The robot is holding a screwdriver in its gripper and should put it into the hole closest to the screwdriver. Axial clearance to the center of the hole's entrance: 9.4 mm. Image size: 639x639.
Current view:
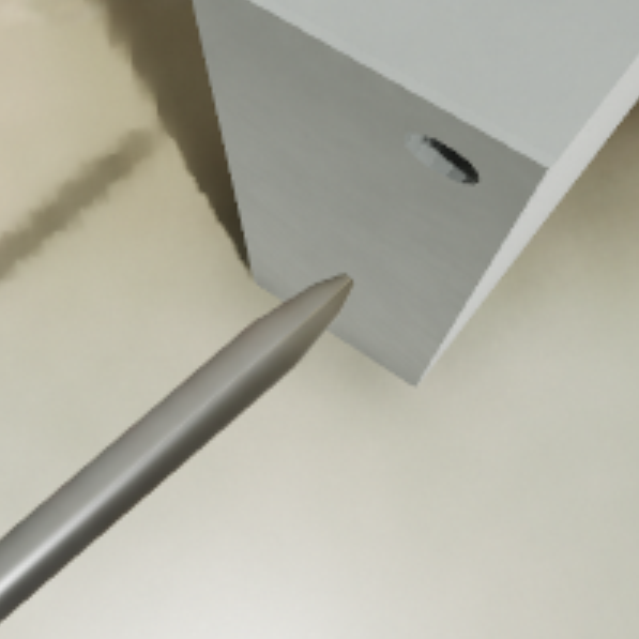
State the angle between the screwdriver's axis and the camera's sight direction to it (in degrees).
71.5°
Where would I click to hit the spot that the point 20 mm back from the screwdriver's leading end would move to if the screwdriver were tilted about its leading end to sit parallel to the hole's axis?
(159, 530)
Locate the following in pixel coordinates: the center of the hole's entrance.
(440, 159)
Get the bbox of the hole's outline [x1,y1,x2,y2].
[402, 133, 479, 184]
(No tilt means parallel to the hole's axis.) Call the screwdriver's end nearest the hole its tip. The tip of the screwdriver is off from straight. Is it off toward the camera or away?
away
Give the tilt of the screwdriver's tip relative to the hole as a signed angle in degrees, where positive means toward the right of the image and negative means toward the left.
+11.9°
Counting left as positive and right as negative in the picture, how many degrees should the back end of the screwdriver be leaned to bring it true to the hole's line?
-11.9°
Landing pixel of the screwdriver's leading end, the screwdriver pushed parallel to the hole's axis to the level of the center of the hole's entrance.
(440, 158)
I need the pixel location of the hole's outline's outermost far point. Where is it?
(432, 169)
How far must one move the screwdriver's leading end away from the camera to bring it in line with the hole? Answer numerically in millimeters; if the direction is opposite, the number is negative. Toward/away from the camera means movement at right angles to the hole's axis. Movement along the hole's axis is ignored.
0
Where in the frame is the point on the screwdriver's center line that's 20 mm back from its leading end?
(110, 485)
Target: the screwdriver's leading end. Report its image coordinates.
(348, 279)
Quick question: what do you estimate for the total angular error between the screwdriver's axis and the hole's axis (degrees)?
14.2°
